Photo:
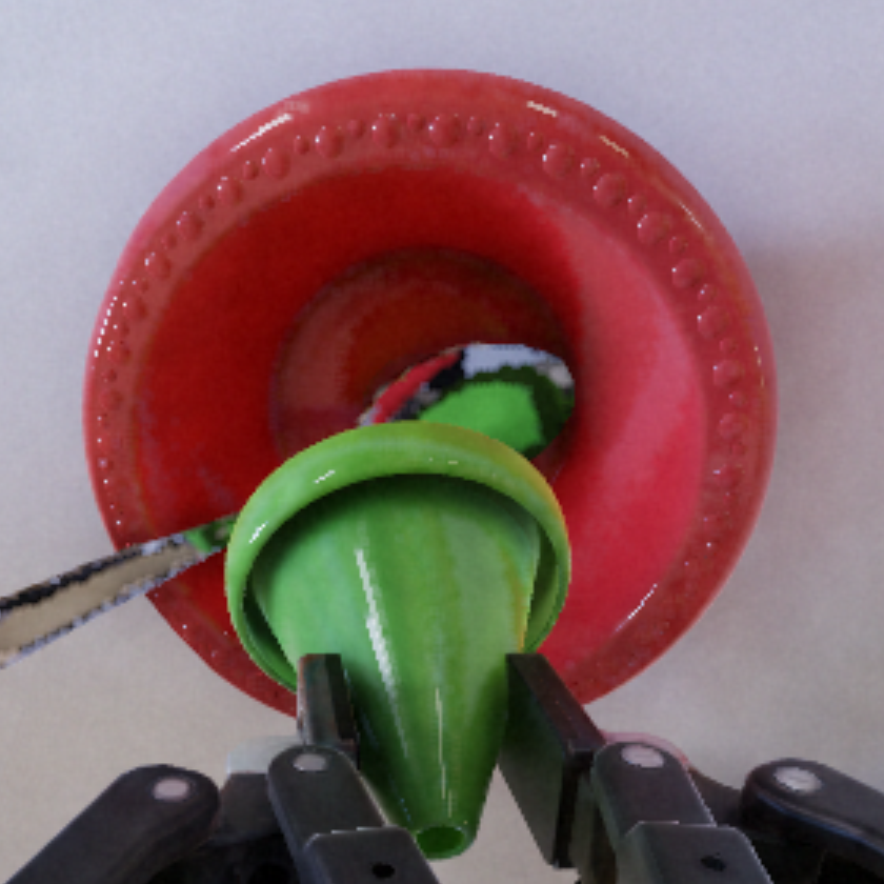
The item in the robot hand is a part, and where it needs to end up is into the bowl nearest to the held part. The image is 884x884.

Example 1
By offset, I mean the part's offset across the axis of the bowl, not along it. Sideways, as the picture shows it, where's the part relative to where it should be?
Too far right
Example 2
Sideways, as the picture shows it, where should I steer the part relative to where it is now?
Further left
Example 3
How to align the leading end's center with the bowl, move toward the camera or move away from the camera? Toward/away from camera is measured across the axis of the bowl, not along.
Toward
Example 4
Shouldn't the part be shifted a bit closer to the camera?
Yes
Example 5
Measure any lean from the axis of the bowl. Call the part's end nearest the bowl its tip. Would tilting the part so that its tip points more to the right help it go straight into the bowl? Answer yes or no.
yes
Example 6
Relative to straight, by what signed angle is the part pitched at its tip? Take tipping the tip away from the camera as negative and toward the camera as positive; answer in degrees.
+10°
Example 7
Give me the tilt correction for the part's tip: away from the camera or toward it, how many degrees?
Away from the camera, 10°
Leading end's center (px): [393, 565]
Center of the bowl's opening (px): [399, 484]
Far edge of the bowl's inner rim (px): [339, 719]
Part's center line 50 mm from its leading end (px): [424, 748]
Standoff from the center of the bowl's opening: 17.6 mm
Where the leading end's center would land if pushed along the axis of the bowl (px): [402, 529]
